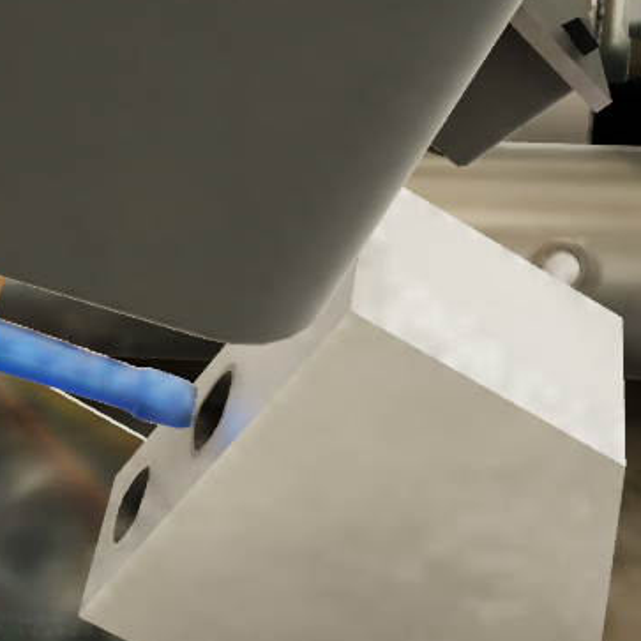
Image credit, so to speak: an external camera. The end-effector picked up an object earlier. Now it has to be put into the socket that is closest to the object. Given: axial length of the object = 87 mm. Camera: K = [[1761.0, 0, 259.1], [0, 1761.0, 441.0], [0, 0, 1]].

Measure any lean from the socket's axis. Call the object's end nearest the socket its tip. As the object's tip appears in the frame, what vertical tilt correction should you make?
Tip tilted down

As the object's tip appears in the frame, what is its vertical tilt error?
Tip tilted up

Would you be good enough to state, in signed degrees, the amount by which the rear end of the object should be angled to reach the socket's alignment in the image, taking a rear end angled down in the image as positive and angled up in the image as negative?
-10.8°
